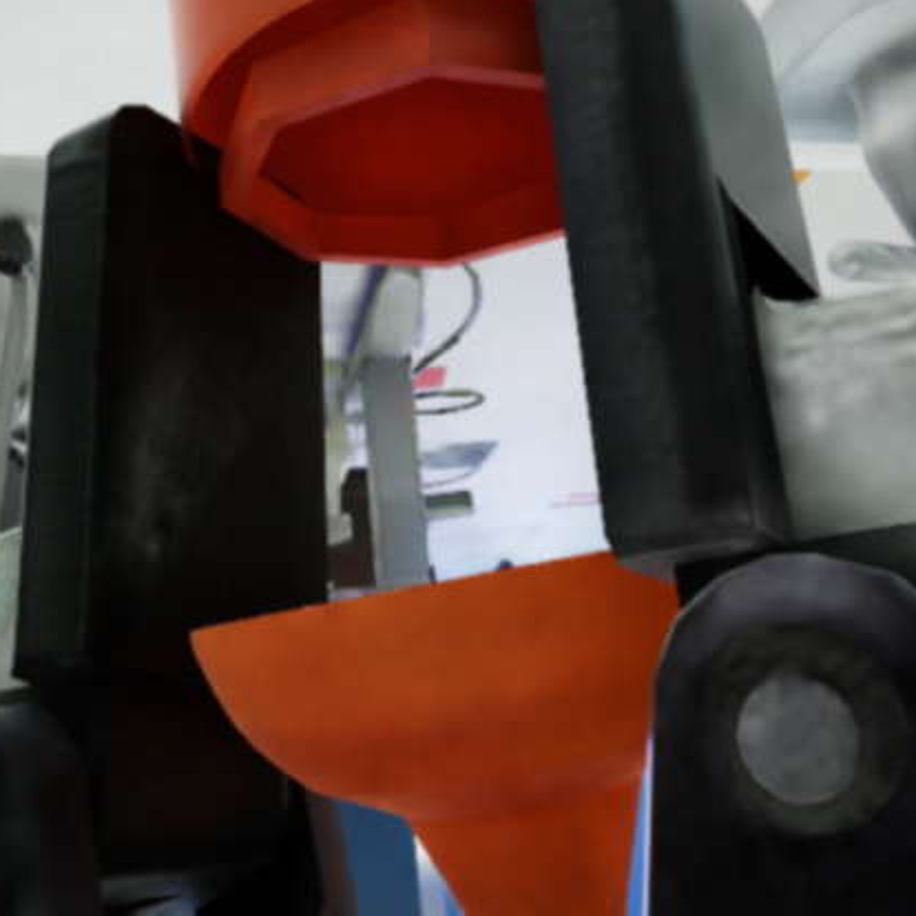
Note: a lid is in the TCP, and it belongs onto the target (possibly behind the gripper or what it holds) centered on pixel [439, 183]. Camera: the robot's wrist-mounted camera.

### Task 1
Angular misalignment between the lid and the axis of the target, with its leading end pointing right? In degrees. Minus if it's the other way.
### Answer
-4
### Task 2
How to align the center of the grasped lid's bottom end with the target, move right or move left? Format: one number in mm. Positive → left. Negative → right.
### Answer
-0.1
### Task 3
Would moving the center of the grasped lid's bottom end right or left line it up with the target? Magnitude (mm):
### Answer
right, 0.1 mm
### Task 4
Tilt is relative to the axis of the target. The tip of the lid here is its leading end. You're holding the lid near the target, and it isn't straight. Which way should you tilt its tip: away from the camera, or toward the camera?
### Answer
away
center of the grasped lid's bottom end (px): (478, 569)
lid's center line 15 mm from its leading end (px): (521, 821)
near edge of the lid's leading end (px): (481, 567)
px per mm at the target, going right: 14.7
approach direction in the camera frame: [-0.09, -0.95, 0.30]
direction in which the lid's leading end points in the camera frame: [-0.16, -0.97, 0.16]
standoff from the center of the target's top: 26.4 mm
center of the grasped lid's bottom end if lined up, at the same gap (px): (481, 569)
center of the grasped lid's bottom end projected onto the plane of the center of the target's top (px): (437, 183)
